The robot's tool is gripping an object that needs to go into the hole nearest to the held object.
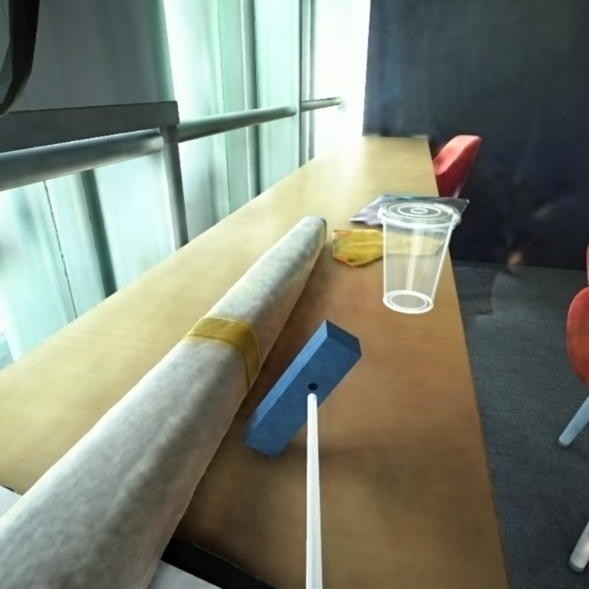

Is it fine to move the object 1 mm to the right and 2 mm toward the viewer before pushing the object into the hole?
No. That move goes the wrong way. Tilt the object's rear end 8° away from the viewer, pivoting on its leading end. Move the object 1 mm to the right and 2 mm away from the viewer. Then push it straight in.
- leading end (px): (312, 397)
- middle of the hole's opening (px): (312, 386)
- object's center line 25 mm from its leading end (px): (312, 418)
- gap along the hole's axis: 15 mm
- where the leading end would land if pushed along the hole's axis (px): (311, 384)
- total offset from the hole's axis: 2 mm
